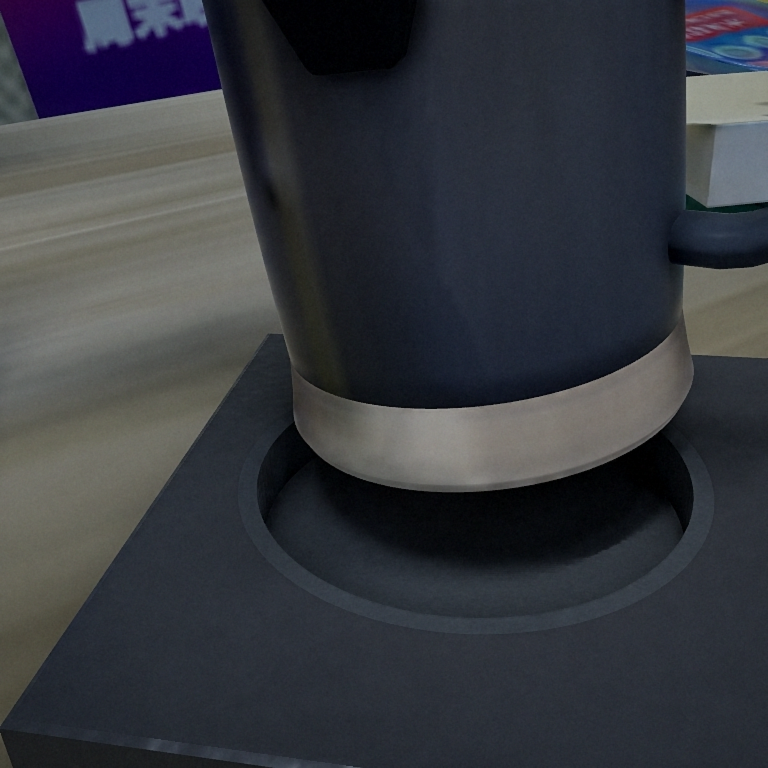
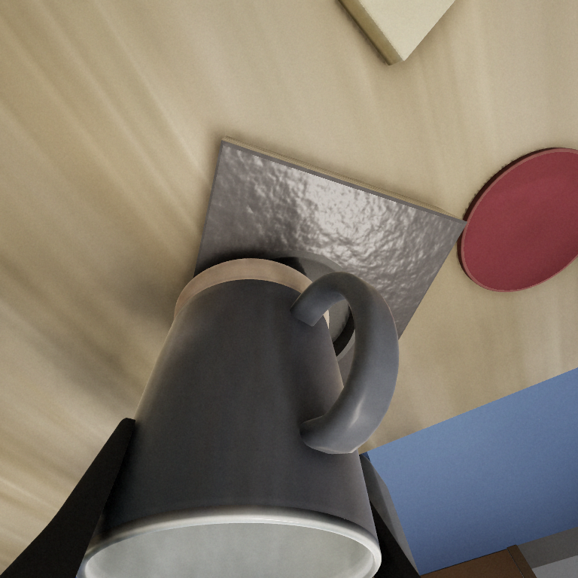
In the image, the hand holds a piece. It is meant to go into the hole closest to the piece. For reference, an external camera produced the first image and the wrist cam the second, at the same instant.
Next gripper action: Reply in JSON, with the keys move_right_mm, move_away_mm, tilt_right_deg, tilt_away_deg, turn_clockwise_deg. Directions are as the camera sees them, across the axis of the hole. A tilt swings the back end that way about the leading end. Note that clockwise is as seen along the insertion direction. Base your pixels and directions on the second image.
{"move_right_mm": 18.5, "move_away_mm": 8.6, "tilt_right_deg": 4, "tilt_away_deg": -7, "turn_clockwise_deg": 0}
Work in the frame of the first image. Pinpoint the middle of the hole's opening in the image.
[470, 469]
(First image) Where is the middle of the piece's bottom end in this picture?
[488, 390]
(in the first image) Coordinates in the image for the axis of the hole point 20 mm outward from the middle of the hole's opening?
[470, 381]
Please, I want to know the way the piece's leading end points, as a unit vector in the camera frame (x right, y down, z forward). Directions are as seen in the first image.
[0.17, 0.88, 0.44]
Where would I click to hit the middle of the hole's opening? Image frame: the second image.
[286, 324]
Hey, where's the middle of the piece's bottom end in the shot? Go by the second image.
[253, 321]
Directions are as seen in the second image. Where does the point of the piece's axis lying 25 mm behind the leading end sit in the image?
[250, 356]
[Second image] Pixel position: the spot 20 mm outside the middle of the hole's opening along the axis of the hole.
[290, 346]
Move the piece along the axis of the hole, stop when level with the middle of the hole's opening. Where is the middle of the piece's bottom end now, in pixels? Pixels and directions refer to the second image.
[253, 315]
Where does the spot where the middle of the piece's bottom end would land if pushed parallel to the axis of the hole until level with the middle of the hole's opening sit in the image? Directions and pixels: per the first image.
[487, 416]
